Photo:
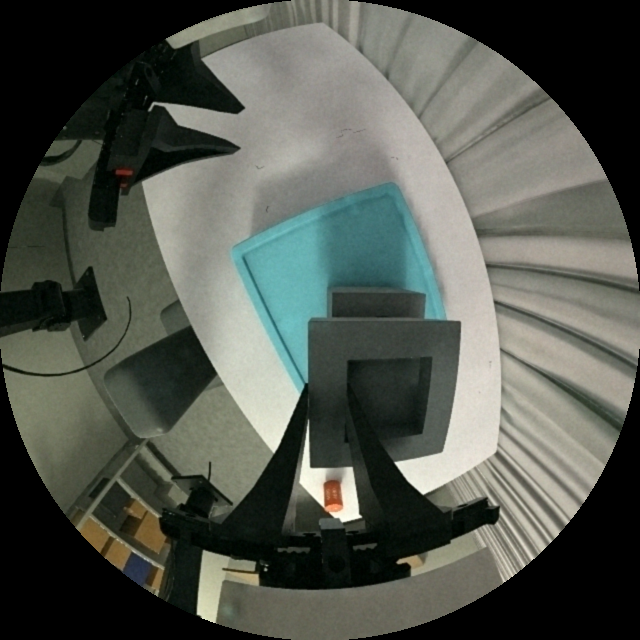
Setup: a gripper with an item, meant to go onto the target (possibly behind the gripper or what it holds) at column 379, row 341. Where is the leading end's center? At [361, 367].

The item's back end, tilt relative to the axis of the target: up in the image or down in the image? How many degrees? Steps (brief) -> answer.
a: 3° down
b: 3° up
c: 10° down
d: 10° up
Leading end at [361, 367]
50 mm back along its center line: [375, 385]
If it were straight, that would be at [375, 396]
The difference has a component of 11.0 px up in the image
At about 1.24 px/mm, that's 11.0 / 1.24 = 8.9 mm
Its back end leans asin(8.9 / 50) = 10° that way, so its leading end points down in the image
=> d
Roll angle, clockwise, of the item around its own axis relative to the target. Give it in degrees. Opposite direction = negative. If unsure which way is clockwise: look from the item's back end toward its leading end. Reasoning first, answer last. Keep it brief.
Across its leading end, its midline runs from [310, 368] to [407, 365]
Matched to the target, that would run from [310, 369] to [407, 364]
So it's rolled about 1° clockwise
=> 1
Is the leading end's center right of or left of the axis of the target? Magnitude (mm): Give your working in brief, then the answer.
Leading end at [361, 367], target at [379, 341]
Gap along the axis ≈ 10.9 mm
Pushed straight on, it lands at [358, 362]
Its miss has a component of 19.5 px left
Scale that way ≈ 1.03 px/mm
Offset = 19.5 / 1.03 = 18.9 mm
=> 18.9 mm left
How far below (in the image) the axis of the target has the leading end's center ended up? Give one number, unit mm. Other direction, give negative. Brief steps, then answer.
Leading end at [361, 367], target at [379, 341]
Gap along the axis ≈ 10.9 mm
Pushed straight on, it lands at [358, 362]
Its miss has a component of 21.1 px down in the image
Scale that way ≈ 1.0 px/mm
Offset = 21.1 / 1.0 = 21.1 mm
=> 21.1
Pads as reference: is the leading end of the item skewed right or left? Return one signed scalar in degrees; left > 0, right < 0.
0
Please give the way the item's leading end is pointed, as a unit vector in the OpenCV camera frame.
[-0.02, -0.03, 1.00]
